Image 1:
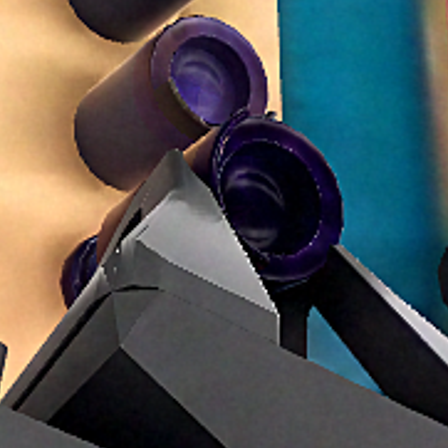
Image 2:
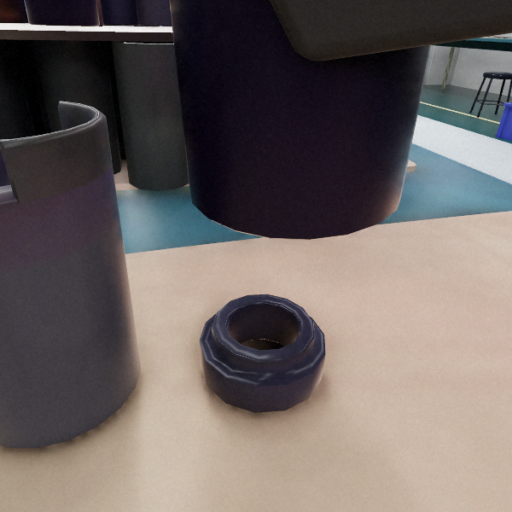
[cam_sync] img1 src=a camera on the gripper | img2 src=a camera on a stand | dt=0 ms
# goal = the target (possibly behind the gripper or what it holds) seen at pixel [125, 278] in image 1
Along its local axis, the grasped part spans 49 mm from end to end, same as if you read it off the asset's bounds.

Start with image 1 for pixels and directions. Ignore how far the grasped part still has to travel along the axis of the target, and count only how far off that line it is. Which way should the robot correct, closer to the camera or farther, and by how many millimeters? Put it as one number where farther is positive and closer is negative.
+6 mm

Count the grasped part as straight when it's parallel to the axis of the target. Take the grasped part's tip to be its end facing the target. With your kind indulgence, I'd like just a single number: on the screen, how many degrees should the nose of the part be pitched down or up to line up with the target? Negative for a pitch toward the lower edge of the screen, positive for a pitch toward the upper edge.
+4°

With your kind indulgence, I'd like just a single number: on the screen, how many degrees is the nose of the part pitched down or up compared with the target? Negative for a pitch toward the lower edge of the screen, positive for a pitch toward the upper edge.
-4°

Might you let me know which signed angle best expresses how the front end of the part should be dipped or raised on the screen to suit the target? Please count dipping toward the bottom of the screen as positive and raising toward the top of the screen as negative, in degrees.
-4°
